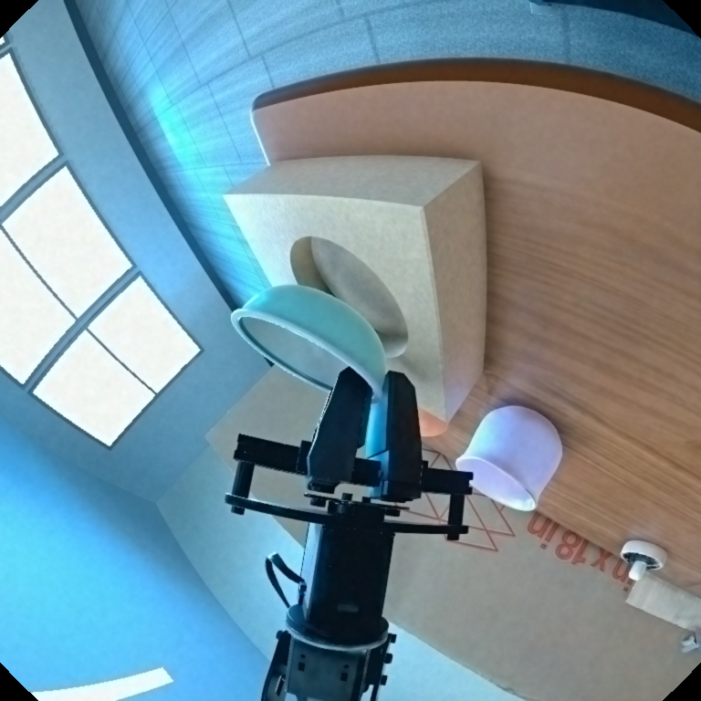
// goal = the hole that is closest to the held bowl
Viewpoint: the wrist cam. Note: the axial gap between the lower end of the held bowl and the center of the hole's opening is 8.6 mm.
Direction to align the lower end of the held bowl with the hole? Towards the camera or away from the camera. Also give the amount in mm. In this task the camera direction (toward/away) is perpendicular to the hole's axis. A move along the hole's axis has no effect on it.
3.5 mm towards
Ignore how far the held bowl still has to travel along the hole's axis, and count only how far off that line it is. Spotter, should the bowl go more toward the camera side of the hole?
Yes
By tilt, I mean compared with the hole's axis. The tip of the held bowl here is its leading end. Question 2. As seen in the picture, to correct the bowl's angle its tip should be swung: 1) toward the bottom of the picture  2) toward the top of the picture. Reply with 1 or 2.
1
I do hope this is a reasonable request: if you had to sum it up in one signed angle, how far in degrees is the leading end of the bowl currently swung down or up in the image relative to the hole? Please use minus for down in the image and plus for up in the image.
+15°
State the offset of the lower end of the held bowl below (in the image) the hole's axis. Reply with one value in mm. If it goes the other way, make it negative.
0.5
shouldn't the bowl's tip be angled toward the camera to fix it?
yes
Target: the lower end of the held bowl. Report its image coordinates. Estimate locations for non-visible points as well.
[329, 317]
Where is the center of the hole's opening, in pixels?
[344, 301]
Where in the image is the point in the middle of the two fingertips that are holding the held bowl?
[375, 372]
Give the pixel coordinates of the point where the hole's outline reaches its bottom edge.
[396, 356]
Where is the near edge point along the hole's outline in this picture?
[374, 272]
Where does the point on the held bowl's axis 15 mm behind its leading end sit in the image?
[313, 345]
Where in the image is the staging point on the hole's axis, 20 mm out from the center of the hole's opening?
[313, 331]
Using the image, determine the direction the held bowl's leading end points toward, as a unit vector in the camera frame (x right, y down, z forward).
[0.44, -0.84, 0.33]
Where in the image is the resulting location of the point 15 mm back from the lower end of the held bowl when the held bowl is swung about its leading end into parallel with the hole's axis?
[306, 340]
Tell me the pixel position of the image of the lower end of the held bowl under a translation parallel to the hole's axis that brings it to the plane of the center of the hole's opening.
[342, 304]
